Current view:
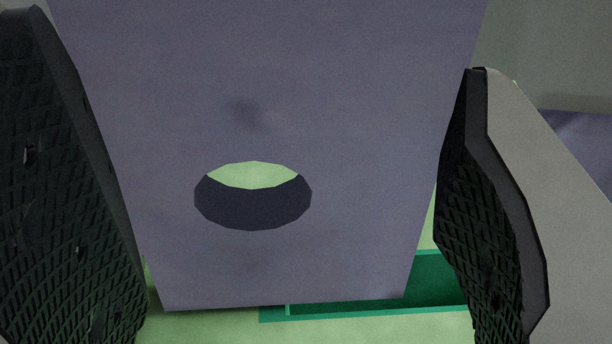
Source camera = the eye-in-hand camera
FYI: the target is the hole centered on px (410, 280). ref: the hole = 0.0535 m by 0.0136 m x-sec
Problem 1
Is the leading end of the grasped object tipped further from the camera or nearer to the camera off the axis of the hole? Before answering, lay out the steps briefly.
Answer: If it were straight, the grasped object would be seen about 36° from end-on
It's seen about 28° from end-on
Its rear end leans 36 - 28 = 8° nearer to the camera, so its leading end points further from the camera
Answer: further
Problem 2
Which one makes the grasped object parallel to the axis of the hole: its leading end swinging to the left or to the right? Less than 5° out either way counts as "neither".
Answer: neither
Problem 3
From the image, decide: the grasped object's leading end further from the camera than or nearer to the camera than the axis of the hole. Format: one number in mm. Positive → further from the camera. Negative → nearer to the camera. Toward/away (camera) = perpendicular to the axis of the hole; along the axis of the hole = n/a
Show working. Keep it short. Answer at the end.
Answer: Leading end at (283, 284), hole at (410, 280)
Gap along the axis ≈ 3.4 mm
Pushed straight in, it lands at (284, 294)
Its miss has a component of 14.7 px nearer to the camera
Scale that way ≈ 3.9 px/mm
Offset = 14.7 / 3.9 = 3.8 mm
Answer: -3.8
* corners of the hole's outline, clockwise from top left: (284, 262), (527, 248), (546, 300), (285, 315)
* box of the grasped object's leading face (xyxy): [164, 259, 402, 311]
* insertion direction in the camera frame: [0.04, 0.71, 0.70]
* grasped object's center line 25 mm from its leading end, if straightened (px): (274, 202)
